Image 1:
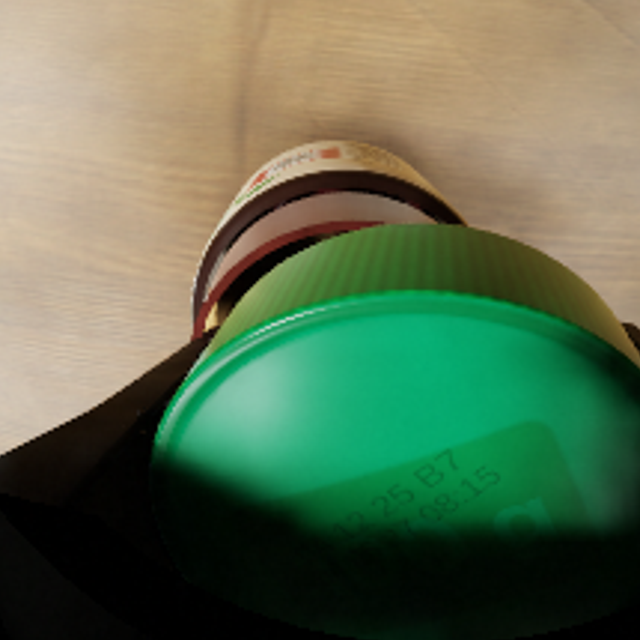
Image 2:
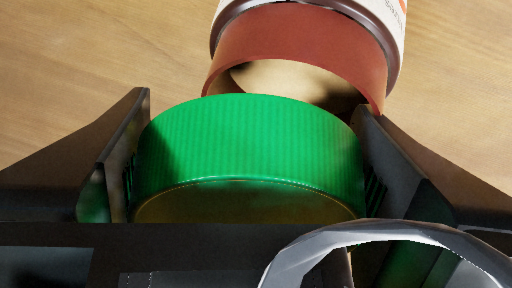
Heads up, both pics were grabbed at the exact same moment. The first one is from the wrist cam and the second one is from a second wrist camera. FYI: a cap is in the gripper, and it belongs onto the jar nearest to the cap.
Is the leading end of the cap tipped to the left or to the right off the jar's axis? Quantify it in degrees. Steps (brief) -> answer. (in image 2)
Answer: Leading end at (249, 160)
20 mm back along its center line: (247, 220)
If it were straight, that would be at (234, 218)
The difference has a component of 13.1 px to the right
At about 3.49 px/mm, that's 13.1 / 3.49 = 3.8 mm
Its rear end leans asin(3.8 / 20) = 11° that way, so its leading end points to the left
So: 11° left
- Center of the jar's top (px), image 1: (354, 382)
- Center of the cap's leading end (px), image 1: (422, 437)
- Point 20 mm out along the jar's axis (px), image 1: (364, 447)
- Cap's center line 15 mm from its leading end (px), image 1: (420, 501)
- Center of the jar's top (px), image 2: (288, 118)
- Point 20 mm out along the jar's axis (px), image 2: (276, 170)
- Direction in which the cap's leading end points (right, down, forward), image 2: [0.03, -0.84, 0.54]
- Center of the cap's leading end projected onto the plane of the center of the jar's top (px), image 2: (262, 112)
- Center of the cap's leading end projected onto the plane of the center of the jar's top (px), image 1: (404, 379)
